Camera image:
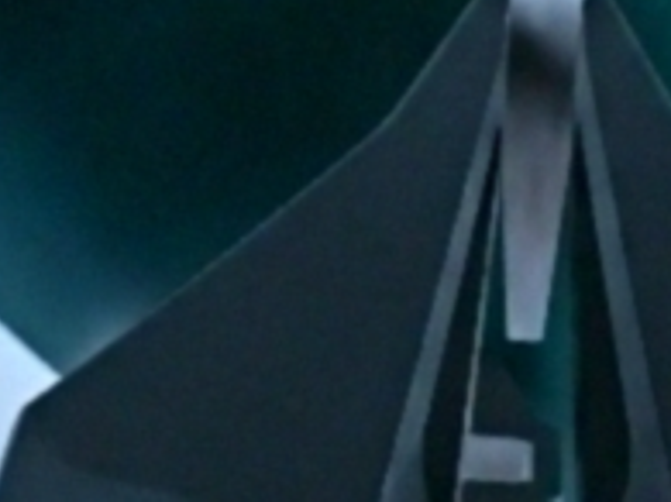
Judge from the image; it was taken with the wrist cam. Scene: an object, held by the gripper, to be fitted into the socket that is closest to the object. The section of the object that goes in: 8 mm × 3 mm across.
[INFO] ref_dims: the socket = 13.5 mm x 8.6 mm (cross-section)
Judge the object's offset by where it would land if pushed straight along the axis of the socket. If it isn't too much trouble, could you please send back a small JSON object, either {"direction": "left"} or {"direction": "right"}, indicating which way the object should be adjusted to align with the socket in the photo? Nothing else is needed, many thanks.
{"direction": "left"}
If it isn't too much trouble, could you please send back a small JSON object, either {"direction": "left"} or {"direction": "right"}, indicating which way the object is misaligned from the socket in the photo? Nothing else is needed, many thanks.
{"direction": "right"}
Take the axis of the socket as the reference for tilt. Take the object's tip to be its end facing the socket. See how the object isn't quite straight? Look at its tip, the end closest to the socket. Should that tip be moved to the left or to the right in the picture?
Left
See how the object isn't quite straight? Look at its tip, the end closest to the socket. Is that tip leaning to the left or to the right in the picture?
Right
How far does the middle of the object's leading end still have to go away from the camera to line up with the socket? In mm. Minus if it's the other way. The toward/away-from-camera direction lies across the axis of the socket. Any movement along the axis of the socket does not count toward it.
-4.7
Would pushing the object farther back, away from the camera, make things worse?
Yes
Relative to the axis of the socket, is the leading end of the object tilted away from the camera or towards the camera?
Away
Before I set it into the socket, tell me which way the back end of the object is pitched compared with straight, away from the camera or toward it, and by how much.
Toward the camera by 5°
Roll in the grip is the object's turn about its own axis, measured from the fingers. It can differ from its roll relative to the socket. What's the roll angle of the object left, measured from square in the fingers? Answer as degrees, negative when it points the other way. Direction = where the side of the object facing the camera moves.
-1
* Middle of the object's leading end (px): (524, 336)
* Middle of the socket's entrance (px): (487, 457)
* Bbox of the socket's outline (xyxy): [445, 435, 527, 480]
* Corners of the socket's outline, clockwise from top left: (449, 435), (527, 442), (526, 480), (445, 473)
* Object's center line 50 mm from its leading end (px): (538, 115)
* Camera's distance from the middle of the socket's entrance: 18.5 cm
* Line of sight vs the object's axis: 34°
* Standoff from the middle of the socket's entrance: 32.1 mm
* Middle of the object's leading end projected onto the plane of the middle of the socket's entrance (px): (508, 439)
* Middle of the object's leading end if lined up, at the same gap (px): (500, 356)
